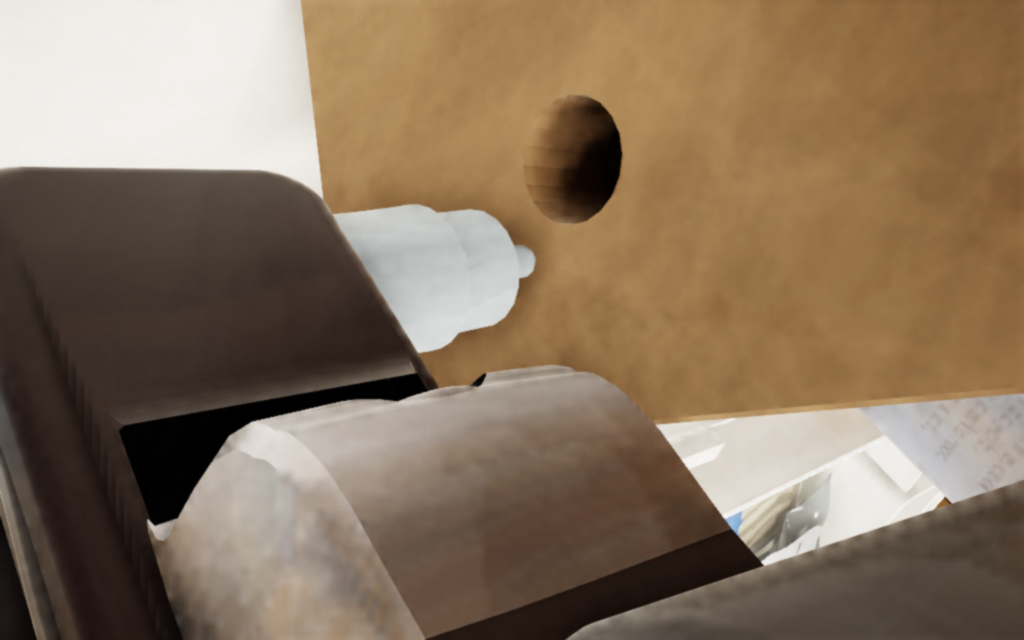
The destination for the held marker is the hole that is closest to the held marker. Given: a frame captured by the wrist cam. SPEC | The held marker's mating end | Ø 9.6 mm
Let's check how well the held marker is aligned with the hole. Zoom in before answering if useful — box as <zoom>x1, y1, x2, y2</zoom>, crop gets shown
<zoom>280, 50, 740, 510</zoom>
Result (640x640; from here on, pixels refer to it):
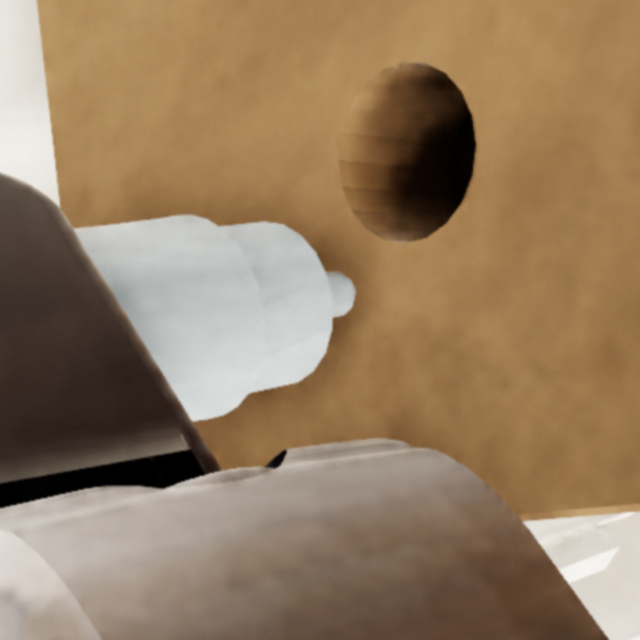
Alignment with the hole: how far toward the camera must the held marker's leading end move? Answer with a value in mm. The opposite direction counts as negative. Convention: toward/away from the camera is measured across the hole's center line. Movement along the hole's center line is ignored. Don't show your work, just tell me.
2.0
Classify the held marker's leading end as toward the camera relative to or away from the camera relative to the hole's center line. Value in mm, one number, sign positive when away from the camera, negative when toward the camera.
2.0
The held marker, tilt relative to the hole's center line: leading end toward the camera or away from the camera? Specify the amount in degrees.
1° away
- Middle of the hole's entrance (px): (404, 152)
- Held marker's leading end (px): (348, 291)
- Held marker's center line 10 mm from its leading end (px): (230, 310)
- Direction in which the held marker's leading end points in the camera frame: [0.68, -0.15, 0.72]
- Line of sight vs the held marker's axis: 43°
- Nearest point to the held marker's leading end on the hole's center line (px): (380, 150)
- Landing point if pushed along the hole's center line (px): (372, 291)
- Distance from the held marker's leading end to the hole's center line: 8.9 mm
